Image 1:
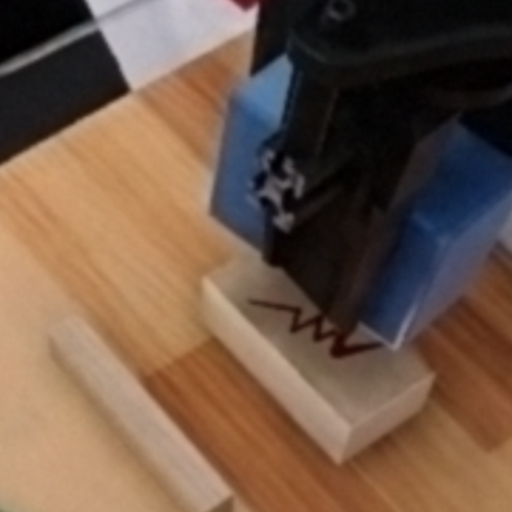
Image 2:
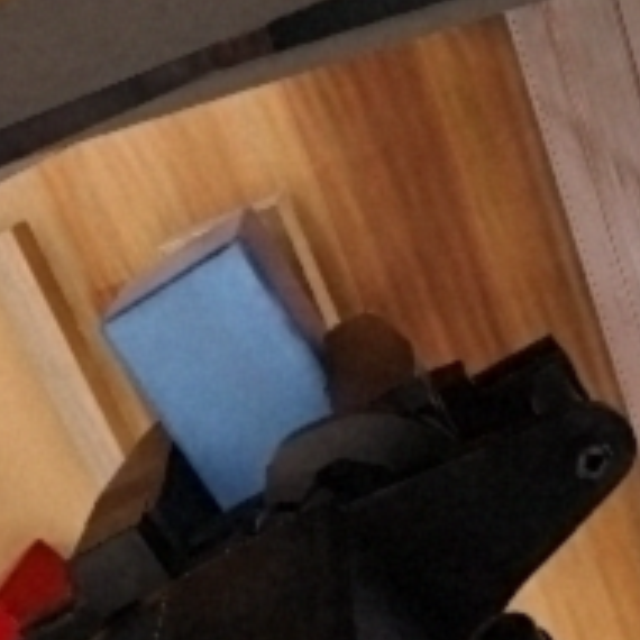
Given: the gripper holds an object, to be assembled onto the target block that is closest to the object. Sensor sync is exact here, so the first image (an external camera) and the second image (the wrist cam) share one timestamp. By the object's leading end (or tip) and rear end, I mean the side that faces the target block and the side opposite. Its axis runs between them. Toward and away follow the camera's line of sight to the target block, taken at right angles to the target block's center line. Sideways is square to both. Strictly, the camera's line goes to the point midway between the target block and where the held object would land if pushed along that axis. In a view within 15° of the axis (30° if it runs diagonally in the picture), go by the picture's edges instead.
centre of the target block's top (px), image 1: [317, 321]
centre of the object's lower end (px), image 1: [337, 251]
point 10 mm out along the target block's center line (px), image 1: [324, 290]
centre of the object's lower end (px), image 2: [268, 368]
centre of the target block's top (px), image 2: [270, 350]
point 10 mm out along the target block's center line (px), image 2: [263, 365]
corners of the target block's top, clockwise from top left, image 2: [153, 248], [275, 199], [380, 447], [265, 485]
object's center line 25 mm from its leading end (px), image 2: [258, 410]
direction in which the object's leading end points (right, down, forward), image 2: [0.01, -0.30, 0.95]
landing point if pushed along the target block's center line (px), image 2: [280, 339]
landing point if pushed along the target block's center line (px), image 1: [323, 311]
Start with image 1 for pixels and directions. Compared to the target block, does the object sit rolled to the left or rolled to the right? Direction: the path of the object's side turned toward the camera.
right
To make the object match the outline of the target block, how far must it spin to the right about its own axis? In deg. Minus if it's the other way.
-9
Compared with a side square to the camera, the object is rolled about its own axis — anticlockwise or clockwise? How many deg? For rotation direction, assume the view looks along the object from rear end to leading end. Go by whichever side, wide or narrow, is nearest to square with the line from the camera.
clockwise, 29°
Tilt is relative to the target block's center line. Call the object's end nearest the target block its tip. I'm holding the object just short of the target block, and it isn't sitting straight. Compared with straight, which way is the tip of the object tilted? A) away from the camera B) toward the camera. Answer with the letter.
B
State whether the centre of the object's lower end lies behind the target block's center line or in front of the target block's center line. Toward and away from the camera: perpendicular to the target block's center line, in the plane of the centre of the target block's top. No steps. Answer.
behind
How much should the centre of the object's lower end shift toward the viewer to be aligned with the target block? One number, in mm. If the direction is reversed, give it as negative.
3
